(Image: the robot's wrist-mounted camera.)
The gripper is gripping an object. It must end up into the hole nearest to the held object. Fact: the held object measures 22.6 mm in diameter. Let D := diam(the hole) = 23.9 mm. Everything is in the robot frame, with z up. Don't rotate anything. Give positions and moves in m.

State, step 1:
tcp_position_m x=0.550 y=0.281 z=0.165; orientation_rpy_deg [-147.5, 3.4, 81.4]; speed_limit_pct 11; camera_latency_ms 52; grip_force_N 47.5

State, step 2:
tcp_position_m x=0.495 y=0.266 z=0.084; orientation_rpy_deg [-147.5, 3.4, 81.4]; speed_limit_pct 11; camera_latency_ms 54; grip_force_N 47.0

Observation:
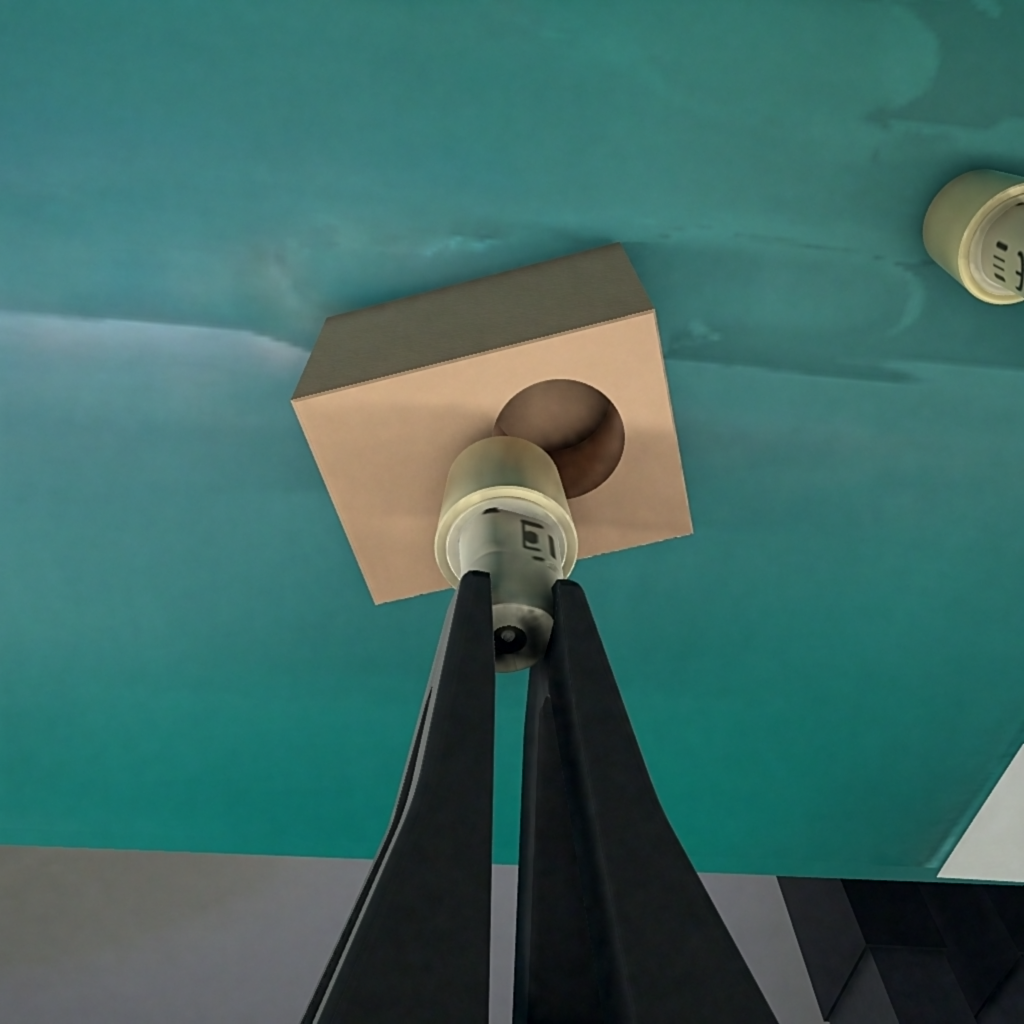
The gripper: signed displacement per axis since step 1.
x=-0.055 y=-0.015 z=-0.081
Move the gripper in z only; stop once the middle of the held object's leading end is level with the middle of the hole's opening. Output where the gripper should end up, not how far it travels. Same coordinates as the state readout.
x=0.495 y=0.266 z=0.077
